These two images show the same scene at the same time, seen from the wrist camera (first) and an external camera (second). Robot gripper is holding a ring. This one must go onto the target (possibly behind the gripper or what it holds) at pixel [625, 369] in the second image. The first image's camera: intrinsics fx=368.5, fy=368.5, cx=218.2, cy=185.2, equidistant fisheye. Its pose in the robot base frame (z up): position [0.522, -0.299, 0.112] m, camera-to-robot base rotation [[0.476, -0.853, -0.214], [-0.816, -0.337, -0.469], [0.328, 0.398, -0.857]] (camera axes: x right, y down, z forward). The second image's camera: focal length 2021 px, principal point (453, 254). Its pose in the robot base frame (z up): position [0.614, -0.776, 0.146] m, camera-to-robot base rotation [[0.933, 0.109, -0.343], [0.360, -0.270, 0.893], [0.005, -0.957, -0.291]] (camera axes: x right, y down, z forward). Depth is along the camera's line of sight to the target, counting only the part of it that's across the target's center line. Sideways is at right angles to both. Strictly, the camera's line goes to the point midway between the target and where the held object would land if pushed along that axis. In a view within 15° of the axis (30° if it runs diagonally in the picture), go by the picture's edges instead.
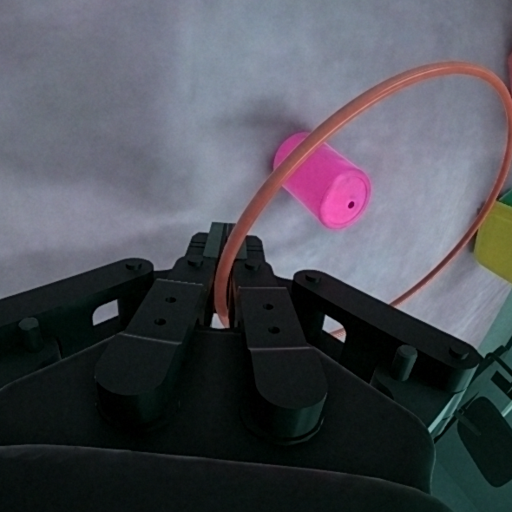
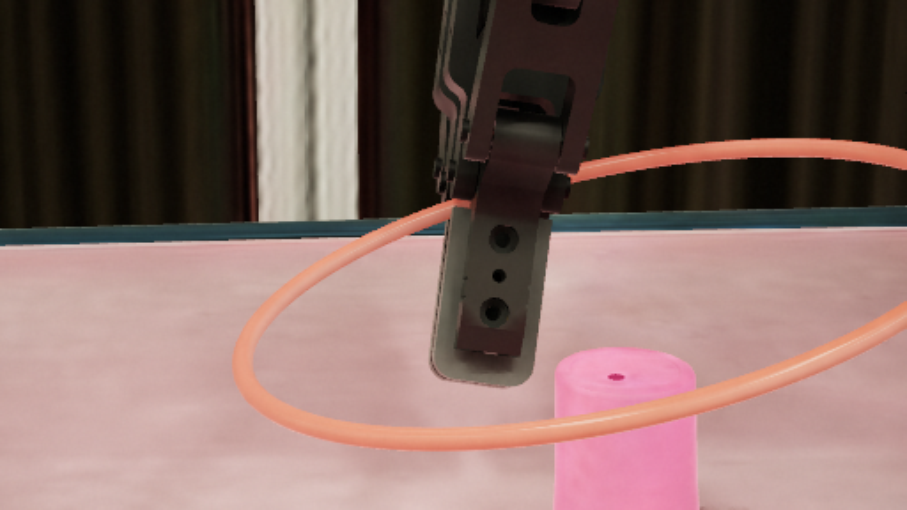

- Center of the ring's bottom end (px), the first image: (390, 236)
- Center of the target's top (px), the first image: (346, 201)
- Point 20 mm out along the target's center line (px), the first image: (377, 224)
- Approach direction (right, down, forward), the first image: [-0.33, -0.40, 0.86]
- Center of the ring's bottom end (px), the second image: (603, 283)
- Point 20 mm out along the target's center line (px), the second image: (628, 273)
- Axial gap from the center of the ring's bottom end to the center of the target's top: 20.9 mm
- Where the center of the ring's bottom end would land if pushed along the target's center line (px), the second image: (600, 385)
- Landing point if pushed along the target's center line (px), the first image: (358, 212)

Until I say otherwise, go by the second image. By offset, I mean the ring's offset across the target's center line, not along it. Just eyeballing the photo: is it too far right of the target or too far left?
It's too far left.

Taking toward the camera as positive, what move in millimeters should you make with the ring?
-9.4 mm

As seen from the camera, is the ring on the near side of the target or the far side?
near

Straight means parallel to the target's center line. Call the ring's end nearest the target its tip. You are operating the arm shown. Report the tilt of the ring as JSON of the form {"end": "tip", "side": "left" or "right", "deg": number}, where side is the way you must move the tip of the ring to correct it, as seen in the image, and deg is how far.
{"end": "tip", "side": "left", "deg": 13}

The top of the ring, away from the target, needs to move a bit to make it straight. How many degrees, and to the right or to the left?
13° to the right

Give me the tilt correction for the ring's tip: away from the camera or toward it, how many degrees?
Toward the camera, 2°

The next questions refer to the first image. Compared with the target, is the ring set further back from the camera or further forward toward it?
Further back

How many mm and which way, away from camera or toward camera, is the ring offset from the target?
10.5 mm away from the camera.

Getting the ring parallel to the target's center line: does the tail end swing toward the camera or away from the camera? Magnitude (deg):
7° toward

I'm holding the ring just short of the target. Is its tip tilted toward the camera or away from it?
Toward the camera.
